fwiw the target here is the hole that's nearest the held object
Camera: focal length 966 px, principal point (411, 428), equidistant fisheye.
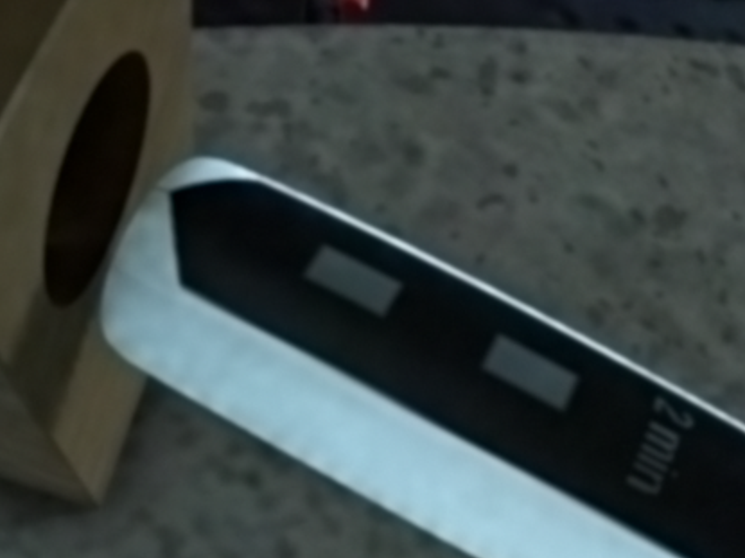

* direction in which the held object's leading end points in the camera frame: [-0.89, -0.46, 0.03]
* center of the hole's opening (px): (100, 180)

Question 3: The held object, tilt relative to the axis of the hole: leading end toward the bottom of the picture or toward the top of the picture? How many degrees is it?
up, 8 degrees

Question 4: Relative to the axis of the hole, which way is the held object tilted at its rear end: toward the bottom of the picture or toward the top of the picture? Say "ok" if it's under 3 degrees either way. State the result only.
down
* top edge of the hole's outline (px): (144, 52)
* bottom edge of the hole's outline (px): (60, 311)

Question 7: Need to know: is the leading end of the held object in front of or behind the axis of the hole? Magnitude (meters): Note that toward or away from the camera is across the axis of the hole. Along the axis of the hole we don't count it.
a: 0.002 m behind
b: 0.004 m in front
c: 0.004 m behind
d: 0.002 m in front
c
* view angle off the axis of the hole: 74 degrees
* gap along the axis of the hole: 0.007 m

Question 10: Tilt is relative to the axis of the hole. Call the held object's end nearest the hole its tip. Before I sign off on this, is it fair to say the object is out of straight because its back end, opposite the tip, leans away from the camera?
No

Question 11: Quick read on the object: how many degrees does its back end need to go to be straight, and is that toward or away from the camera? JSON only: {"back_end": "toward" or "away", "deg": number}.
{"back_end": "away", "deg": 9}
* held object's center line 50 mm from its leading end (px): (580, 465)
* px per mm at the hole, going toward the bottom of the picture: 9.7
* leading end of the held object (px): (156, 250)
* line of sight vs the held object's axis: 70 degrees
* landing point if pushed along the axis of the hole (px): (94, 232)
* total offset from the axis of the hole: 0.007 m
